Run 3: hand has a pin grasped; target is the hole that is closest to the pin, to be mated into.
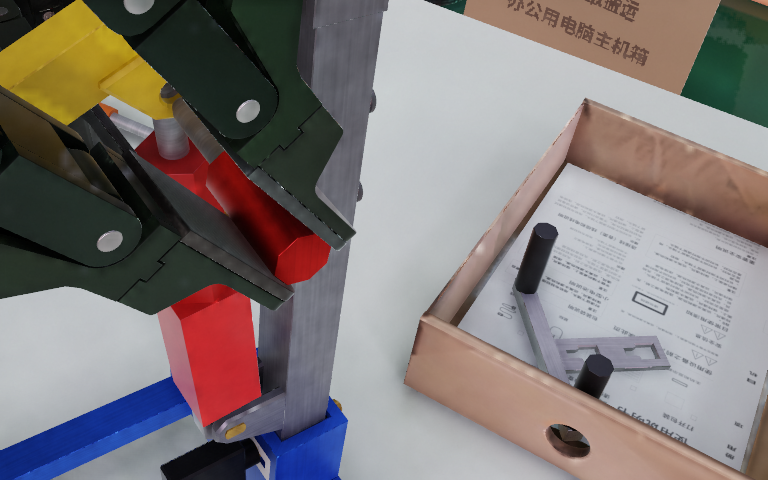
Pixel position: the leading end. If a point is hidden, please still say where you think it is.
(181, 105)

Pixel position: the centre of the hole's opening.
(174, 92)

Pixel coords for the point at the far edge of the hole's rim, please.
(181, 101)

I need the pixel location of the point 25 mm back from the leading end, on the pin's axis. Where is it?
(230, 167)

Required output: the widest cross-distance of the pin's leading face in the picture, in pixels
24

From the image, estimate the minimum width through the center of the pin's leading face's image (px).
19

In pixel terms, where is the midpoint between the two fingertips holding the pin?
(292, 241)

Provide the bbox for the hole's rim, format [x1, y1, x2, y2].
[161, 80, 187, 104]

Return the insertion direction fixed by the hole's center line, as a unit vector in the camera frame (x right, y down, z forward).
[-0.58, -0.63, 0.51]

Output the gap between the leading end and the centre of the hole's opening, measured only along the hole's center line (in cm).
0.23

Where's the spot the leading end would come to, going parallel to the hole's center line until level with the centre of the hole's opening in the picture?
(176, 100)

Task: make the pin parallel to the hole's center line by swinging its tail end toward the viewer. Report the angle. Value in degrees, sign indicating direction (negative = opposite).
-4

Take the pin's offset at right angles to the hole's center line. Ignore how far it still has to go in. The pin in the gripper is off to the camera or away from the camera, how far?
Away from the camera, 2.0 mm.

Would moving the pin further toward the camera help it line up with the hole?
Yes

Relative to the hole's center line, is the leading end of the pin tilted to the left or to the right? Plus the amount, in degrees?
1 degree right
